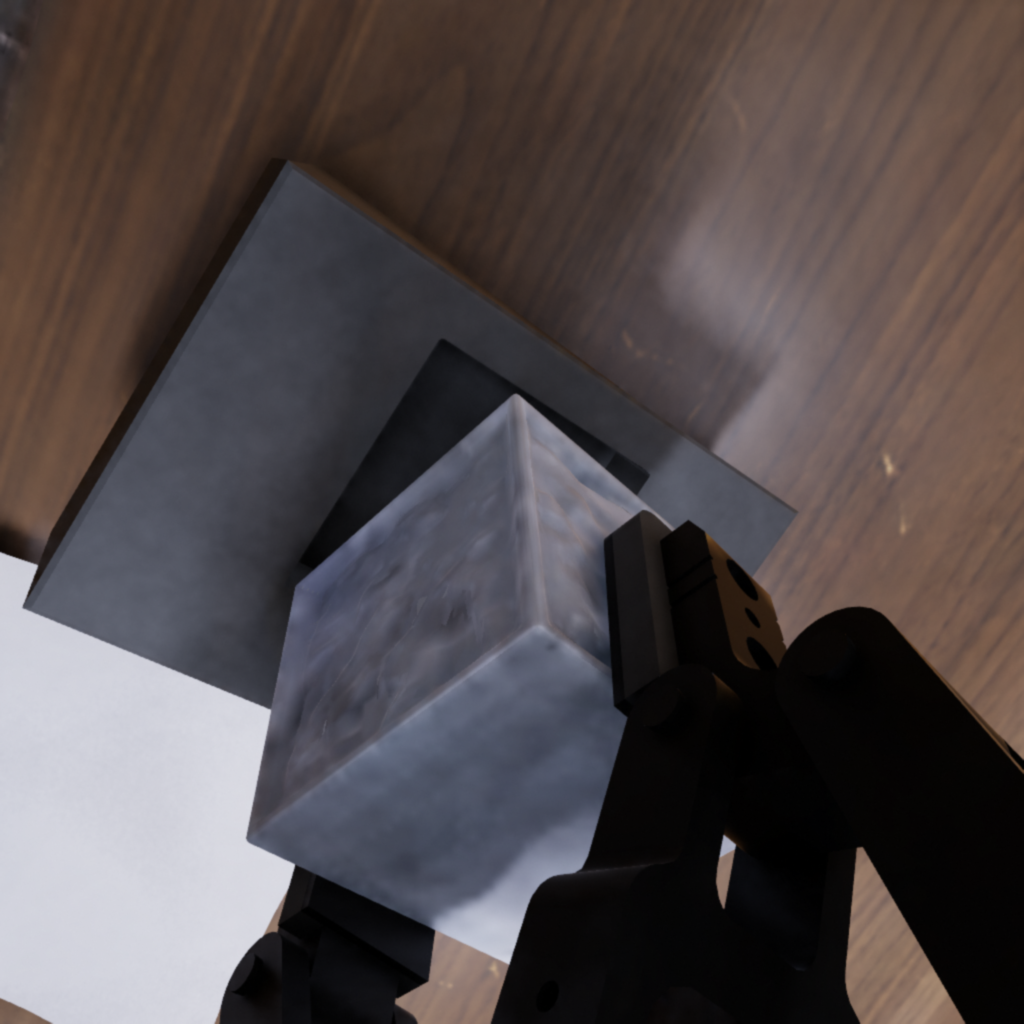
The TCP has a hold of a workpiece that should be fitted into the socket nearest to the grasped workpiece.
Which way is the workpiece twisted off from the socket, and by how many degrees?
Clockwise, 7°

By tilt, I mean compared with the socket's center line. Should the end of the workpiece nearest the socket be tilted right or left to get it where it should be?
left

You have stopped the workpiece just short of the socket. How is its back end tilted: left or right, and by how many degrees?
Left, 14°

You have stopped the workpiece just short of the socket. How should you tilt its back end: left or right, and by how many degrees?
Right, 14°

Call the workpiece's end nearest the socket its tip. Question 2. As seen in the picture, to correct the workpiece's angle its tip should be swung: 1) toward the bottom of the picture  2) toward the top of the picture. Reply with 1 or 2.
1

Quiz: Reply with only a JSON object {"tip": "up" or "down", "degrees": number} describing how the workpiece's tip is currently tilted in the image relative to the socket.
{"tip": "up", "degrees": 17}
